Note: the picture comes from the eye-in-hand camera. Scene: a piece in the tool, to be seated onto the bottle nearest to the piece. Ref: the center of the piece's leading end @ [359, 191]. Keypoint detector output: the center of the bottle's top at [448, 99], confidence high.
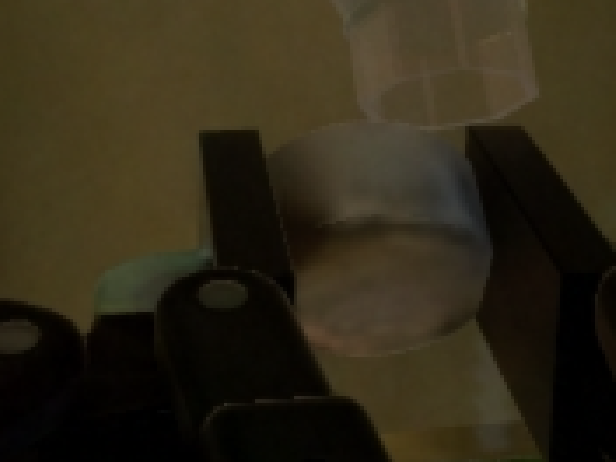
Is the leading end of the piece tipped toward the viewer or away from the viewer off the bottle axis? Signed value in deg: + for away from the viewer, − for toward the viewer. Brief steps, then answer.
If it were straight, the piece would be seen about 74° from end-on
It's seen about 53° from end-on
Its back end leans 74 - 53 = 21° toward the viewer, so its leading end points away from the viewer
Answer: 21
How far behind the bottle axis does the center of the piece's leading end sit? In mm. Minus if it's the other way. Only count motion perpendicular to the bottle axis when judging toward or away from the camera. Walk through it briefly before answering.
Leading end at [359, 191], bottle at [448, 99]
Gap along the axis ≈ 12.1 mm
Pushed straight on, it lands at [347, 97]
Its miss has a component of 13.7 px toward the viewer
Scale that way ≈ 2.74 px/mm
Offset = 13.7 / 2.74 = 5.0 mm
Answer: -5.0
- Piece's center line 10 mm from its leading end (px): [370, 261]
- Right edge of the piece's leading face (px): [477, 174]
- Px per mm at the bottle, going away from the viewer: 2.7
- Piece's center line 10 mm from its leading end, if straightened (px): [369, 275]
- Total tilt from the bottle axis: 21°
